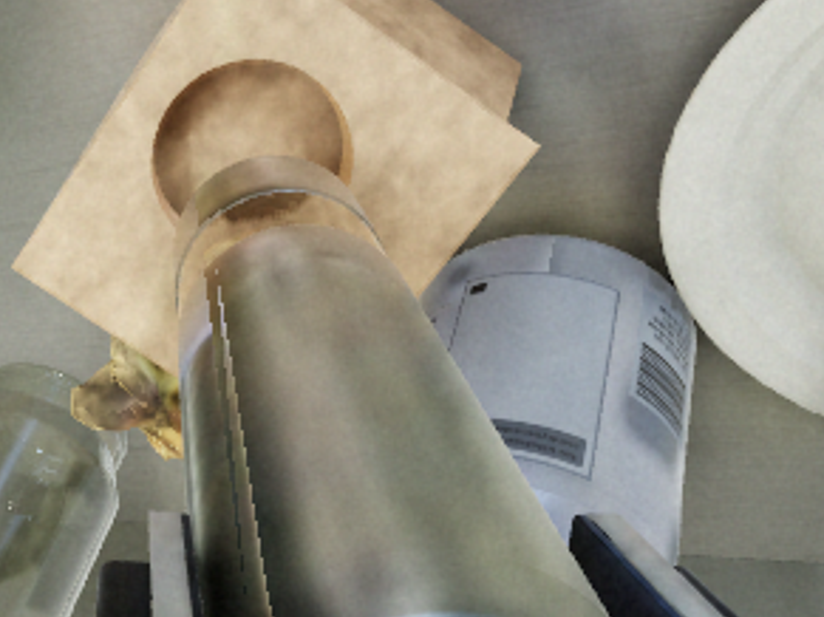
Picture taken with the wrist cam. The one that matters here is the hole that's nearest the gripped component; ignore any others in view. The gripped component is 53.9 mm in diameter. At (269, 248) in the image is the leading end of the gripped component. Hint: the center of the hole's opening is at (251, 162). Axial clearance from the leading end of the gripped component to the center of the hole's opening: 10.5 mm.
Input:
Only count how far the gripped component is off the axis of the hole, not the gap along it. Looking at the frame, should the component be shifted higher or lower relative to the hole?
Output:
Higher
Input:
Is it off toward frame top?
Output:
No
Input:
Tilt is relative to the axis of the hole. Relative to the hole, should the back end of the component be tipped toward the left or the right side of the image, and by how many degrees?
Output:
Toward the left side, 1.7 degrees
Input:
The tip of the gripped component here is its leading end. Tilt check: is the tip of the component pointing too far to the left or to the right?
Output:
left
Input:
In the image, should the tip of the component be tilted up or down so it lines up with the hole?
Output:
down
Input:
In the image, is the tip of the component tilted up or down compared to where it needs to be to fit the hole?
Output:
up
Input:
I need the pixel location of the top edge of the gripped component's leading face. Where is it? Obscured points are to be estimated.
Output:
(275, 153)
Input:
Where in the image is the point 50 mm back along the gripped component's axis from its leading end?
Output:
(288, 313)
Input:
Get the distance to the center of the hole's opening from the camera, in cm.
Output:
32.2 cm
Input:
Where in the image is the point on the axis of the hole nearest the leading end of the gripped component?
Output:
(253, 168)
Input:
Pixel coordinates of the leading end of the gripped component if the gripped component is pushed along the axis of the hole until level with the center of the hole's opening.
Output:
(266, 240)
